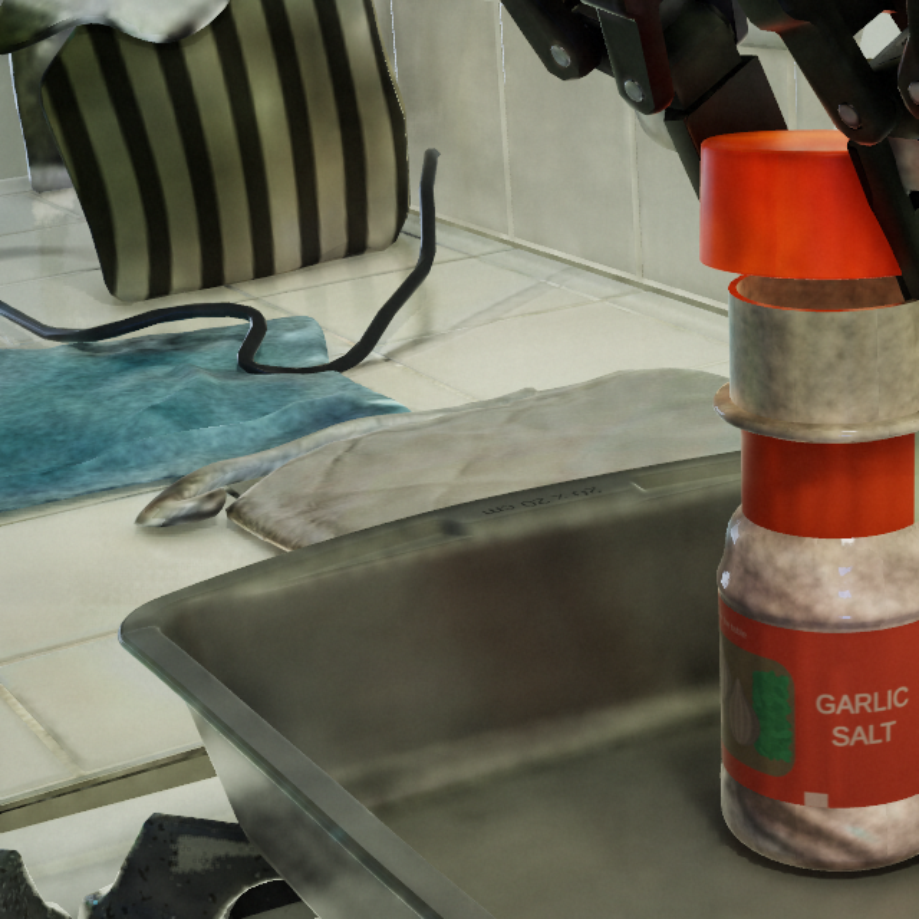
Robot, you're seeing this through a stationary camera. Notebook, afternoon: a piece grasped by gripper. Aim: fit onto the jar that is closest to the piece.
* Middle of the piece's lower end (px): [816, 261]
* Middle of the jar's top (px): [832, 283]
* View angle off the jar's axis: 76°
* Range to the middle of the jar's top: 41.7 cm
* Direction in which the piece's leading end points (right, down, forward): [0.01, 0.97, 0.23]
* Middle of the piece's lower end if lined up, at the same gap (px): [832, 265]
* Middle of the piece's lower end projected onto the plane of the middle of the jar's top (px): [817, 279]
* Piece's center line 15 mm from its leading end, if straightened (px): [815, 182]
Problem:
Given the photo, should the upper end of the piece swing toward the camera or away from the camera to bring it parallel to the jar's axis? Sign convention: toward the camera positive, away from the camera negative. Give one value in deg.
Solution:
5
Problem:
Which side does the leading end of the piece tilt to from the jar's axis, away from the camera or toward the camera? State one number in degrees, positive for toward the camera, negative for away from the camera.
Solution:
5
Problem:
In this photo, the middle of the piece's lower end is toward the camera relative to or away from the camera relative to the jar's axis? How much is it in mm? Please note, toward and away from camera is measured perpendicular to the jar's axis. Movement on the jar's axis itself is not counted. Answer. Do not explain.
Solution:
3.6 mm away
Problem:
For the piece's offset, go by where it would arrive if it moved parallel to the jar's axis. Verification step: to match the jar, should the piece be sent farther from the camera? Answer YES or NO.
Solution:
NO
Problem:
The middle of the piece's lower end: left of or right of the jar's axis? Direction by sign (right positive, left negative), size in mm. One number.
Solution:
-2.8
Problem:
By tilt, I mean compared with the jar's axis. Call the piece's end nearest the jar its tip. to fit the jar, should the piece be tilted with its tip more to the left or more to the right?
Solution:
right
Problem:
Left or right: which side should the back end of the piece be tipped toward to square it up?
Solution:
Left
